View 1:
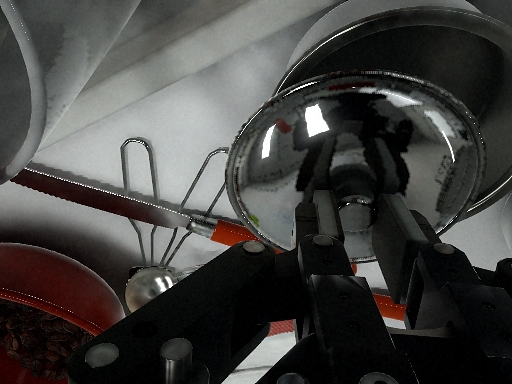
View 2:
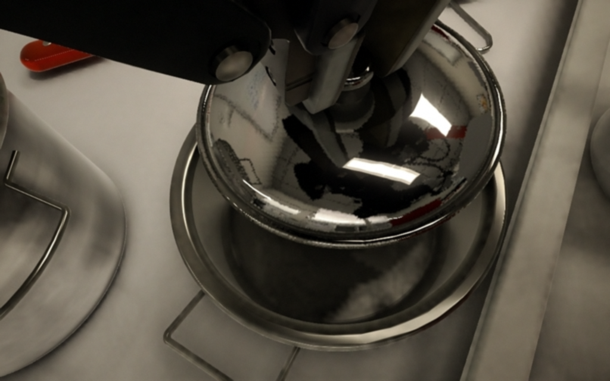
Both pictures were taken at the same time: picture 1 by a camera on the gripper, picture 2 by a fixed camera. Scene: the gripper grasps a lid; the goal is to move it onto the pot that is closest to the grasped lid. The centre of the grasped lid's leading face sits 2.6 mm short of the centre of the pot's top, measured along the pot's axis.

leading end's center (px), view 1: (350, 181)
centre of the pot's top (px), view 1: (400, 146)
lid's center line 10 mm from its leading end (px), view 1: (352, 199)
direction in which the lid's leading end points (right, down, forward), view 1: [0.06, -0.69, 0.72]
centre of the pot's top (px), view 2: (331, 169)
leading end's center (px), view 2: (344, 106)
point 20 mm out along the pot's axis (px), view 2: (331, 127)
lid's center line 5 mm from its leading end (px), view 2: (344, 95)
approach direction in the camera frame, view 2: [0.07, 0.46, 0.88]
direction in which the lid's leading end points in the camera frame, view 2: [0.09, 0.45, 0.89]
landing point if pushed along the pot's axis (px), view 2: (344, 111)
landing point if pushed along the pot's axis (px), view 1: (350, 176)

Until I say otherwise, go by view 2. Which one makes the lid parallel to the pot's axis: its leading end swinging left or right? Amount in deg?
left, 1°

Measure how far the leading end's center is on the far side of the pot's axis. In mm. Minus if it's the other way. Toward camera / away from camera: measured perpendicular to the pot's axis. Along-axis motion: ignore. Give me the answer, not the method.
+22

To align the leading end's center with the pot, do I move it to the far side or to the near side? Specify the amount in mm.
near side, 22 mm

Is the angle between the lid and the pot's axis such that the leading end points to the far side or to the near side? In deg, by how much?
far side, 1°
